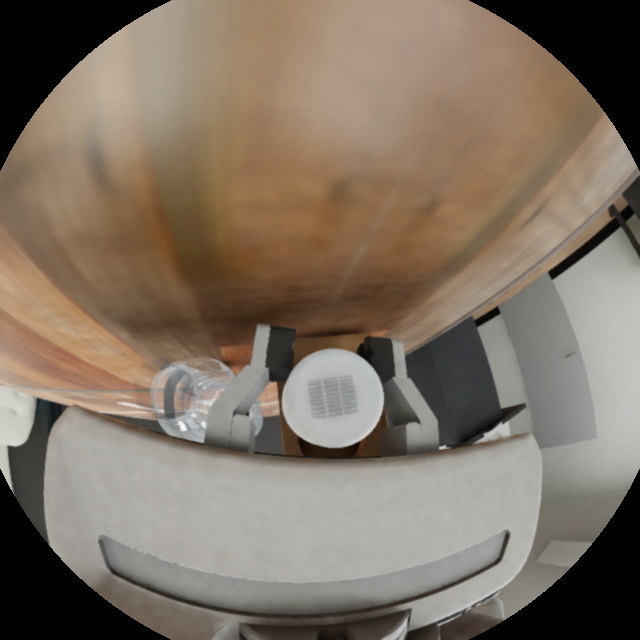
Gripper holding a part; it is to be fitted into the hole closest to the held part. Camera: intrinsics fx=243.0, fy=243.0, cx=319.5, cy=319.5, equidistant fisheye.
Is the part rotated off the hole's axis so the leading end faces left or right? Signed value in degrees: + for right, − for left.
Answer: -4

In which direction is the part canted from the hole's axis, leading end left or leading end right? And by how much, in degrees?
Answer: Left, 4 degrees

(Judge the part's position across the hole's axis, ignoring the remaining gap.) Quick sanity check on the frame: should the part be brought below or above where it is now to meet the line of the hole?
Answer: Below

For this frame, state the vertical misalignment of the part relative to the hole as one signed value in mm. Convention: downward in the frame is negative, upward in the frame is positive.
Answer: +17.3 mm

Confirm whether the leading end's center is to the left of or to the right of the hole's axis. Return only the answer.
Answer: Left

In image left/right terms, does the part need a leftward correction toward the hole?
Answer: No

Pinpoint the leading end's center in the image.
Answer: (325, 401)

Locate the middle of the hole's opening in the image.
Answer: (332, 439)

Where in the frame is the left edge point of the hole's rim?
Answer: (297, 439)

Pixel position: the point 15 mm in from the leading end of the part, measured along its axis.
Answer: (334, 397)

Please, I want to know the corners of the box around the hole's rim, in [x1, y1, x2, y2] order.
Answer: [298, 405, 366, 471]

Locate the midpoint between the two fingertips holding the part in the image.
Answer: (329, 335)

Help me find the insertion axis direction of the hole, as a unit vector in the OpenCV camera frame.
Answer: [-0.10, 0.40, 0.91]

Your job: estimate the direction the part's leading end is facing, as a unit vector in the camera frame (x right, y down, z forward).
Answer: [-0.17, 0.41, 0.90]

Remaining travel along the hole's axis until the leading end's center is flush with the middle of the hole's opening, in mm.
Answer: Unclear when looking along the axis: roughly 28 to 42 mm. A look from the side would help.

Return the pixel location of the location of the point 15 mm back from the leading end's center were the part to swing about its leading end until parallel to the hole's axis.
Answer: (331, 398)

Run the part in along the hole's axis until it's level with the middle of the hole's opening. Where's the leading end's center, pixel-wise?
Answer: (317, 406)

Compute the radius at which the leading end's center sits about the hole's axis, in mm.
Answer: 18.9 mm
